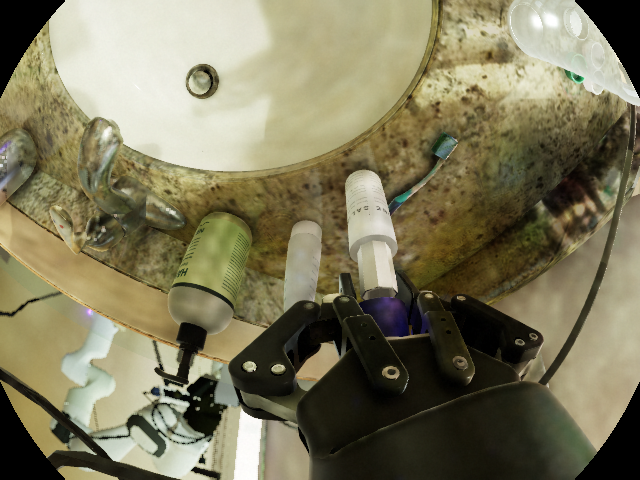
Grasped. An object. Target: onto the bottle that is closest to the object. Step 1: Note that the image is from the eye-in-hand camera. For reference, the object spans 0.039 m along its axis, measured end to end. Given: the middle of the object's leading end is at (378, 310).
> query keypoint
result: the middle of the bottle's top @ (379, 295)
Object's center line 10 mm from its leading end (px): (379, 324)
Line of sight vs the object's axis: 65°
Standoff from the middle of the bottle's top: 6.6 mm
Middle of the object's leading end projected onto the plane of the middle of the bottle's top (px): (377, 300)
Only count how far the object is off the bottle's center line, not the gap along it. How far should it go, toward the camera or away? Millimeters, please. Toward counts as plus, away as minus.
+6.5 mm
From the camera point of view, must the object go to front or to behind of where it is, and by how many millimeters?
To front, 6.5 mm
